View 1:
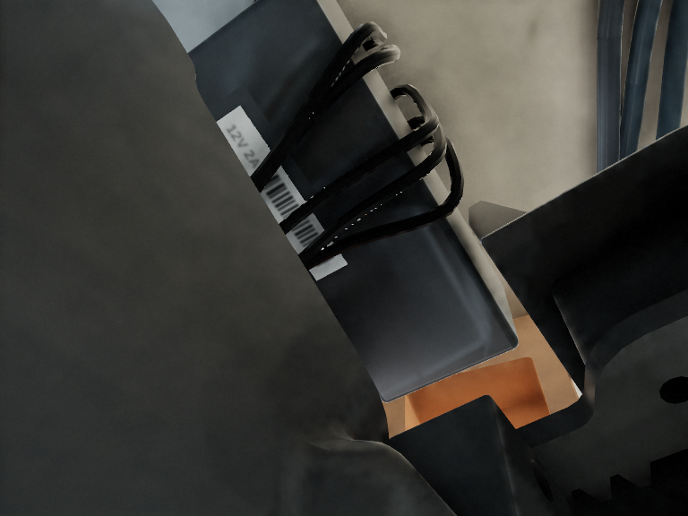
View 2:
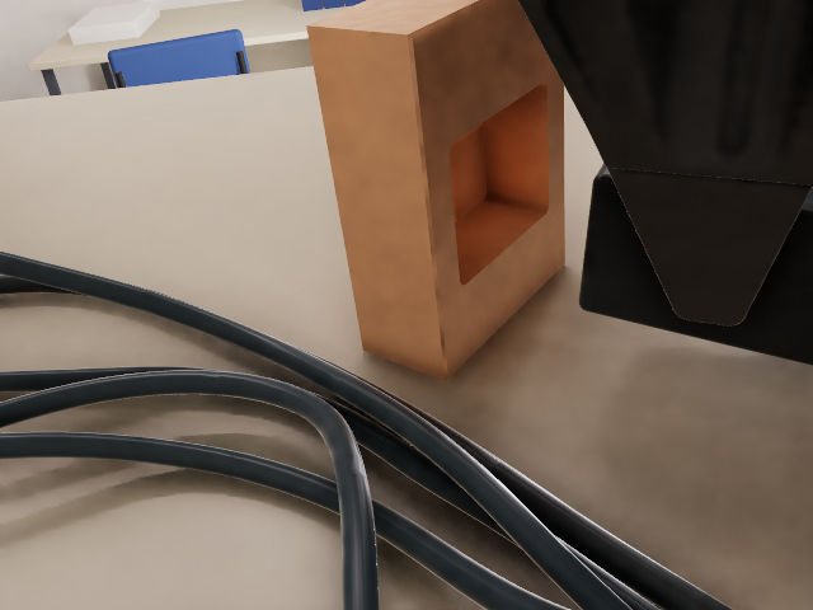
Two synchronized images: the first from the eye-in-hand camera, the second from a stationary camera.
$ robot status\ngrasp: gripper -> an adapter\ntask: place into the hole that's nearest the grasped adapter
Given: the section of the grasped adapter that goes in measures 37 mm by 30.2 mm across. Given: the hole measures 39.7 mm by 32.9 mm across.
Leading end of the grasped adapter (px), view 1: x=447, y=344
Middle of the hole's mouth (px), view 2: x=504, y=182
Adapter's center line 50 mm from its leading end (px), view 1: x=344, y=186
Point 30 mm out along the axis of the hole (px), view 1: x=440, y=328
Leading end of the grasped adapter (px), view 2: x=607, y=203
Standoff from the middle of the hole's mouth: 24.4 mm
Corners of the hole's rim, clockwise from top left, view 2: x=448, y=145, x=547, y=80, x=549, y=211, x=460, y=288
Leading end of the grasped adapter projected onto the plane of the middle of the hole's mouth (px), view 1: x=473, y=410
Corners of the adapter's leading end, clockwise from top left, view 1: x=389, y=341, x=504, y=288, x=522, y=349, x=383, y=408

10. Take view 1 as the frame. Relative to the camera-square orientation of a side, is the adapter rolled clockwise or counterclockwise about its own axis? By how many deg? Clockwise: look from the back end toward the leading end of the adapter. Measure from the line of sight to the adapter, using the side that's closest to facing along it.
Clockwise, 15°
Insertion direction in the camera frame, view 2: [-0.80, -0.25, 0.55]
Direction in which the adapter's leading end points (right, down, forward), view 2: [-0.90, -0.23, 0.36]
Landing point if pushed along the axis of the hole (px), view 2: x=504, y=183
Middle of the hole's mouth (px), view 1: x=472, y=410

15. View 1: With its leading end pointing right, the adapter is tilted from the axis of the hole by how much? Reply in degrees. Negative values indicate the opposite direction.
10

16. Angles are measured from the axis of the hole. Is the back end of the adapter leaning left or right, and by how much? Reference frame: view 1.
Left, 10°

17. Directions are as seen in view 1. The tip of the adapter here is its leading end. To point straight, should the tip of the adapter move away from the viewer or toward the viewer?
away

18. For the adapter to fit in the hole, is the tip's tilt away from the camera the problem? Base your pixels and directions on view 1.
No
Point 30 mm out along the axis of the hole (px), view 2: x=634, y=208
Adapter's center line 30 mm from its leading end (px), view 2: x=763, y=233
